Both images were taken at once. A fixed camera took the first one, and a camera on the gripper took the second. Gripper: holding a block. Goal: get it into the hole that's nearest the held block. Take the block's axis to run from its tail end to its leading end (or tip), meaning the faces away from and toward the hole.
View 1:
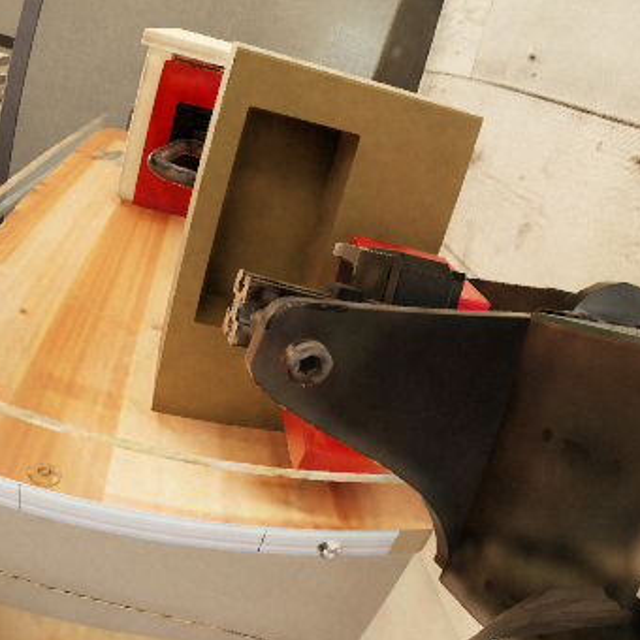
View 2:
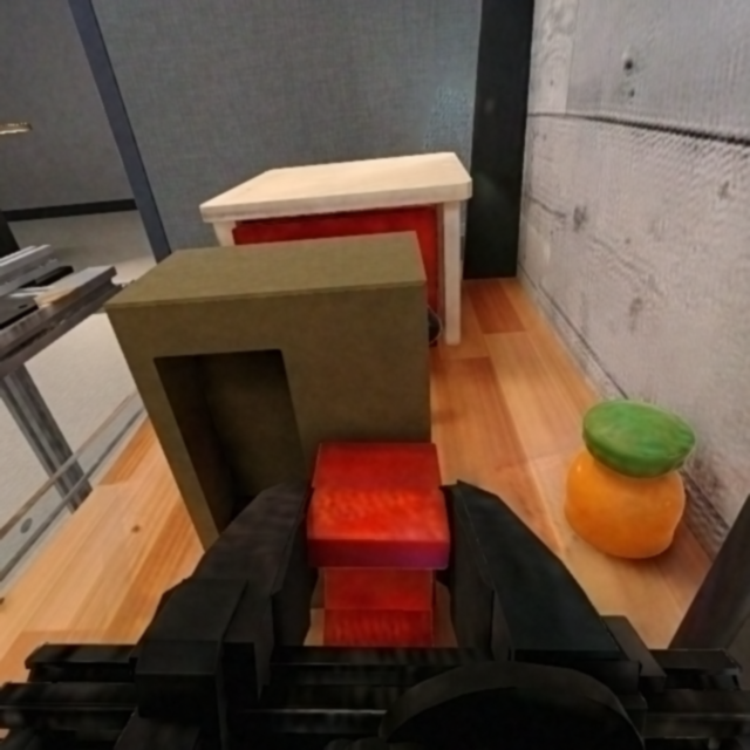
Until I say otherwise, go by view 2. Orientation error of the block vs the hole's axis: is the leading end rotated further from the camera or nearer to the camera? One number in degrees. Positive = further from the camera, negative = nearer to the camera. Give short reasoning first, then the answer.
If it were straight, the block would be seen about 49° from end-on
It's seen about 49° from end-on
Its tail end leans 49 - 49 = 0°
Answer: 0
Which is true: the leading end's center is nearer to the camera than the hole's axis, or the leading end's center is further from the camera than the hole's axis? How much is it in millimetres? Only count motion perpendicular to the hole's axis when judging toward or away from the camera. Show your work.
View 2: leading end at (378, 525), hole at (247, 458)
View 1: leading end at (359, 336), hole at (273, 233)
Let g be the gap along the axis, d the offset away from view 2's camera, and s the offset to the right in view 2
s ≈ 37.7 mm
In view 2 it looks 6.1 mm out along the axis: 0.69 g + 0.71 d - 0.16 s = 6.1
In view 1 it looks 15.1 mm across the axis (right is positive): -0.71 d + 0.7 s = 15.1
Solving: g = 1.2 mm, d = 15.9 mm
Answer: 15.9 mm further
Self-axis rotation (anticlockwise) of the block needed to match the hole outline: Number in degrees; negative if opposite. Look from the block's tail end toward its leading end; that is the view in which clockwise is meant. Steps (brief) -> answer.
Across its leading end, its midline runs from (327, 524) to (429, 525)
Matched to the hole, that would run from (327, 527) to (429, 522)
So it's rolled about 4° clockwise
Answer: 4
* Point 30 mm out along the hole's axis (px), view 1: (288, 285)
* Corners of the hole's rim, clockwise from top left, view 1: (249, 105), (361, 135), (297, 341), (193, 322)
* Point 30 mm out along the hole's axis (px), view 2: (208, 557)
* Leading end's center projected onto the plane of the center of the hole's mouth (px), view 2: (378, 522)
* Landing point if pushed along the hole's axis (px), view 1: (358, 334)
